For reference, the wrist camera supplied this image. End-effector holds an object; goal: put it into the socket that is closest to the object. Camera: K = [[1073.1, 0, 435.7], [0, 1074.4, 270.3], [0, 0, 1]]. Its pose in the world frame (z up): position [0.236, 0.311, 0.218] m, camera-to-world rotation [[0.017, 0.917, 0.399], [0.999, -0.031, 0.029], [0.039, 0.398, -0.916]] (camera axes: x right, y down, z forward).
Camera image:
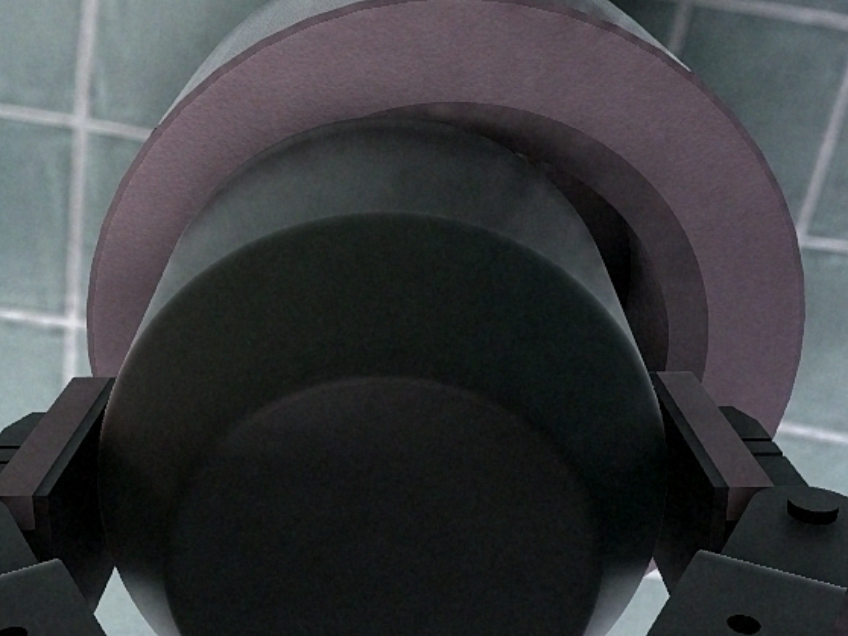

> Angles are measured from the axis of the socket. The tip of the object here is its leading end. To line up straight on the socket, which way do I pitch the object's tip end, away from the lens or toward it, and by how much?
Toward the lens, 6.3°
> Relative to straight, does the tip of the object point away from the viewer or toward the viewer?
away
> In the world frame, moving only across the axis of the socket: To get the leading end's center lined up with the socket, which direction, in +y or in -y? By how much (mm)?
+y, 10.6 mm
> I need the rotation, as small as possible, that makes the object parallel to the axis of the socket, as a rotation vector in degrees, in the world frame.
[0, 6, 0]
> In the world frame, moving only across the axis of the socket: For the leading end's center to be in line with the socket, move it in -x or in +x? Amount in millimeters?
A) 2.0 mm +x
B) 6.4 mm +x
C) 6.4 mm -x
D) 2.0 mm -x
B
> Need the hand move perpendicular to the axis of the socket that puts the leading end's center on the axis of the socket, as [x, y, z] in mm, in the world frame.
[6.4, 10.6, 0.0]
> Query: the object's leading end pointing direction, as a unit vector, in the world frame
[0.11, 0.00, -0.99]
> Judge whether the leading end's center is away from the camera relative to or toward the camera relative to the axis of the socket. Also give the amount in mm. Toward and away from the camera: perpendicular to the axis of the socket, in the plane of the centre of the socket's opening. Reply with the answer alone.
Toward, 6.7 mm
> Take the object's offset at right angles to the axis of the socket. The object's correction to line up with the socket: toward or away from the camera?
Away
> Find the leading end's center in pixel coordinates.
[387, 344]
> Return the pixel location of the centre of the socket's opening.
[450, 356]
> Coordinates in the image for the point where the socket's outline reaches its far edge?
[457, 536]
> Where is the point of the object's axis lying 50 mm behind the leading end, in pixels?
[385, 493]
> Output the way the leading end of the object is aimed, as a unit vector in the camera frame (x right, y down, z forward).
[-0.04, -0.30, 0.95]
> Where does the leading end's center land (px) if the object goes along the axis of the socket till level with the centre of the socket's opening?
[388, 325]
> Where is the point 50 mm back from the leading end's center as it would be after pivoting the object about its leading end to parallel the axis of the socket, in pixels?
[387, 532]
